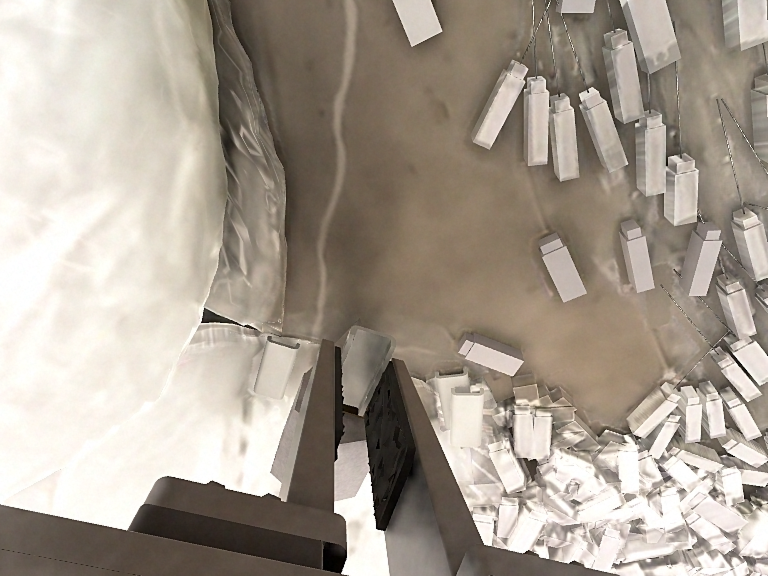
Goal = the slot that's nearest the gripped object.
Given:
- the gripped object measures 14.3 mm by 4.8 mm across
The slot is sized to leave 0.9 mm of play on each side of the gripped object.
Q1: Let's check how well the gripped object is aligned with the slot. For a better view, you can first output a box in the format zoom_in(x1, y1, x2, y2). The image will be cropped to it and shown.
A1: zoom_in(280, 320, 430, 470)
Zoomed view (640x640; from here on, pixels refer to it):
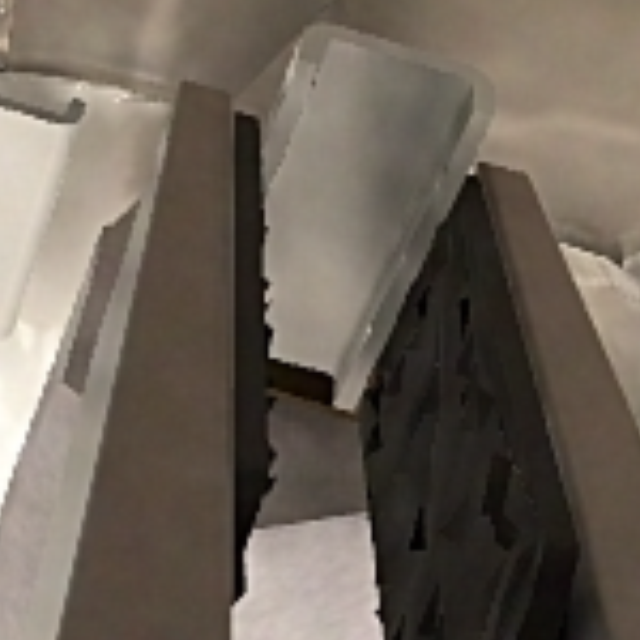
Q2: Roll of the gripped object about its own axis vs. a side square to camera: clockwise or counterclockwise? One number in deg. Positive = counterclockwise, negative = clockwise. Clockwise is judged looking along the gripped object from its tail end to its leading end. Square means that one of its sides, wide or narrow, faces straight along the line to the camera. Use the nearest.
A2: 12
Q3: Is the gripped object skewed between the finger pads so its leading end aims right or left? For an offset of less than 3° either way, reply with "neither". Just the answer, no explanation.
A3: neither
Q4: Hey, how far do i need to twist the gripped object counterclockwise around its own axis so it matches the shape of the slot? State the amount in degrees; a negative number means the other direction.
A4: -3
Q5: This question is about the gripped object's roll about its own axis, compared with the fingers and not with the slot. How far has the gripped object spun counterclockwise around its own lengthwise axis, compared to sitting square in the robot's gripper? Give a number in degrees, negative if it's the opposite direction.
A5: 0
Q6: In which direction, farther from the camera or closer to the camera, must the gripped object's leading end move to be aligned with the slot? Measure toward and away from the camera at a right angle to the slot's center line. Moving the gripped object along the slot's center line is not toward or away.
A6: farther
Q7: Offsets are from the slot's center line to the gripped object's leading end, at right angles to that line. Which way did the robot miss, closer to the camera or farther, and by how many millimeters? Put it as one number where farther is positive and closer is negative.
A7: -4.0 mm
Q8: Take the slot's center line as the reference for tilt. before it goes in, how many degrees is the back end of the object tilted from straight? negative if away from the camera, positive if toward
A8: +2°
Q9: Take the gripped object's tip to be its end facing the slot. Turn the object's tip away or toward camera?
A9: toward
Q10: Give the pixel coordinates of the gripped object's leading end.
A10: [267, 364]
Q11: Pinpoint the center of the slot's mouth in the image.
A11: [273, 357]
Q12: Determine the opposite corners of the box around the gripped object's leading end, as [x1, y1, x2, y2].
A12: [176, 325, 355, 410]
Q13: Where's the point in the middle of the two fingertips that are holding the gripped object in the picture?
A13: [311, 274]
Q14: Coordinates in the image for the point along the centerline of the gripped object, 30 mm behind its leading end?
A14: [392, 82]
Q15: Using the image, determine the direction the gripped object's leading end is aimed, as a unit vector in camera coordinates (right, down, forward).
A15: [-0.33, 0.78, 0.53]
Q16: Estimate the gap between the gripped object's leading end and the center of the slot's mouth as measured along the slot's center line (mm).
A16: 2.8 mm
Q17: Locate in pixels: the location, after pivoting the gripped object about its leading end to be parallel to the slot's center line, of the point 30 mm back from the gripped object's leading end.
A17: [395, 74]
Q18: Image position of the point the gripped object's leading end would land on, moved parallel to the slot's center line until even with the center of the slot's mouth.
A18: [256, 389]
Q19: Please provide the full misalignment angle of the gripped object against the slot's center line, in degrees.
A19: 2°
